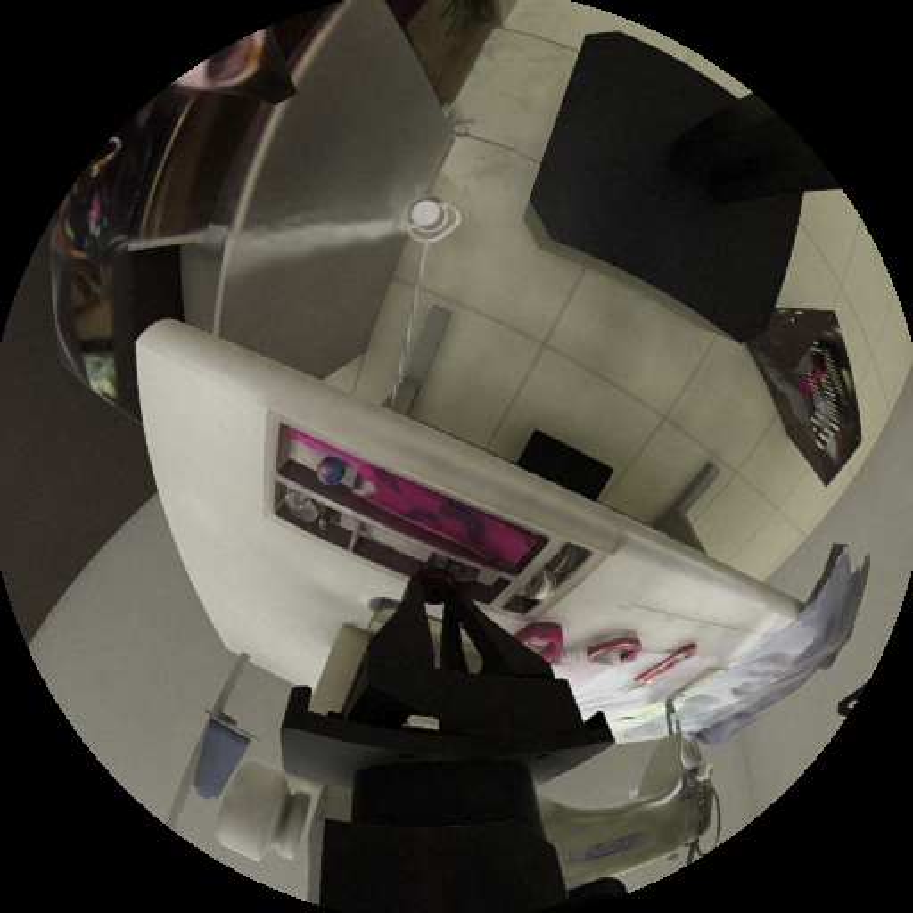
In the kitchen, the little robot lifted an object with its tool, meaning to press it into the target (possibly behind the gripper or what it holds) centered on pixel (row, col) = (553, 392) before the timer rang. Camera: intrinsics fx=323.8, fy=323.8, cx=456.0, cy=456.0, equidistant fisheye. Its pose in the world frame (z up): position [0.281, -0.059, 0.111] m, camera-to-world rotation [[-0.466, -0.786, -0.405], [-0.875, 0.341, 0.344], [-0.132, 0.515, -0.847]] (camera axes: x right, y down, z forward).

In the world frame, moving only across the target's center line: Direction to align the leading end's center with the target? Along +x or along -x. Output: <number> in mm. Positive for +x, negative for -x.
17
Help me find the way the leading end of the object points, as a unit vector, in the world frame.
[-0.04, 0.22, -0.97]
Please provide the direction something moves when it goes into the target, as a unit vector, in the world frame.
[0.00, 0.00, -1.00]
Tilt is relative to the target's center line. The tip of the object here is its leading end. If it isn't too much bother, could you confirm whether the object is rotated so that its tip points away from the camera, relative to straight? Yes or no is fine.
Yes
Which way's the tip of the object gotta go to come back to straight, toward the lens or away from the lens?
Toward
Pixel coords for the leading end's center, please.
(434, 580)
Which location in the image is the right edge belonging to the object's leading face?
(453, 583)
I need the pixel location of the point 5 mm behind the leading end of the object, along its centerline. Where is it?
(434, 586)
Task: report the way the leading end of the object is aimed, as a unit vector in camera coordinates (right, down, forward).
[-0.05, -0.40, 0.92]
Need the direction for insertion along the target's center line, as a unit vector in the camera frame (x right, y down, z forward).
[0.13, -0.51, 0.85]
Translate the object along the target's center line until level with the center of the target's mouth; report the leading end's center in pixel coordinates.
(437, 566)
